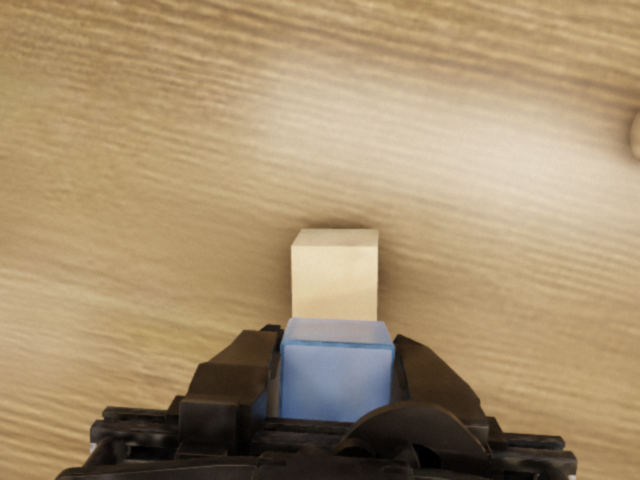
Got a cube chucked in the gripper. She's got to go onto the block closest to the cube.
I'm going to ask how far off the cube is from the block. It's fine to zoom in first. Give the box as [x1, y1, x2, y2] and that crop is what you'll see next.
[200, 180, 480, 460]
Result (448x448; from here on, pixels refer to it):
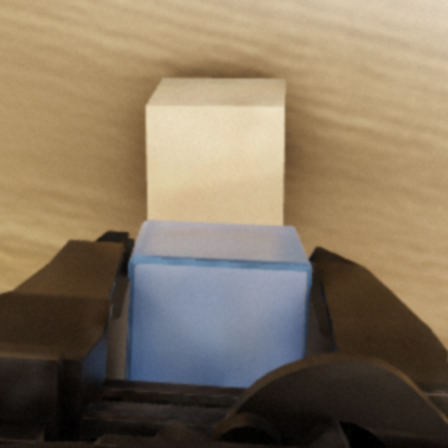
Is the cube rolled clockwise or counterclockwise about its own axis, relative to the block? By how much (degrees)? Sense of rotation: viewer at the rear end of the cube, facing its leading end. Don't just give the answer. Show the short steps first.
Across its leading end, its midline runs from (138, 295) to (292, 303)
Matched to the block, that would run from (137, 298) to (292, 300)
So it's rolled about 2° clockwise
=> 2° clockwise
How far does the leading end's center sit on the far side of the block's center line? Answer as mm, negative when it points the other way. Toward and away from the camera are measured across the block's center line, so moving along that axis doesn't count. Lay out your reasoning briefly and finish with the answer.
Leading end at (215, 299), block at (214, 243)
Gap along the axis ≈ 27.3 mm
Pushed straight on, it lands at (224, 245)
Its miss has a component of 0.7 px to the far side
Scale that way ≈ 4.3 px/mm
Offset = 0.7 / 4.3 = 0.2 mm
=> 0.2
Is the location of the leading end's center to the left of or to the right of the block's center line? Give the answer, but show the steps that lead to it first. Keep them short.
Leading end at (215, 299), block at (214, 243)
Gap along the axis ≈ 27.3 mm
Pushed straight on, it lands at (224, 245)
Its miss has a component of 9.4 px right
Scale that way ≈ 4.6 px/mm
Offset = 9.4 / 4.6 = 2.0 mm
=> Right
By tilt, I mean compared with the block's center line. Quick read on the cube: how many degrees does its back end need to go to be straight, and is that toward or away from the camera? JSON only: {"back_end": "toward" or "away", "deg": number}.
{"back_end": "away", "deg": 10}
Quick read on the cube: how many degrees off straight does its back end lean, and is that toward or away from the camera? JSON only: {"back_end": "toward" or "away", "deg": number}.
{"back_end": "toward", "deg": 10}
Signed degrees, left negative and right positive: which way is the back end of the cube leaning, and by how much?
+3°
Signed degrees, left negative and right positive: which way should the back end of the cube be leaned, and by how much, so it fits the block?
-3°
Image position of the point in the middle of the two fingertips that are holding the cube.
(216, 305)
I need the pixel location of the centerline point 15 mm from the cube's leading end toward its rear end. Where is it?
(215, 323)
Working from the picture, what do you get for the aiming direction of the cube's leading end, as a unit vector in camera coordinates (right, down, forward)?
[0.02, -0.07, 1.00]
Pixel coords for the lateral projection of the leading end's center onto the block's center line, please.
(204, 296)
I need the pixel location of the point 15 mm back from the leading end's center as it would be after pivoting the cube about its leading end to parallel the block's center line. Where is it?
(209, 336)
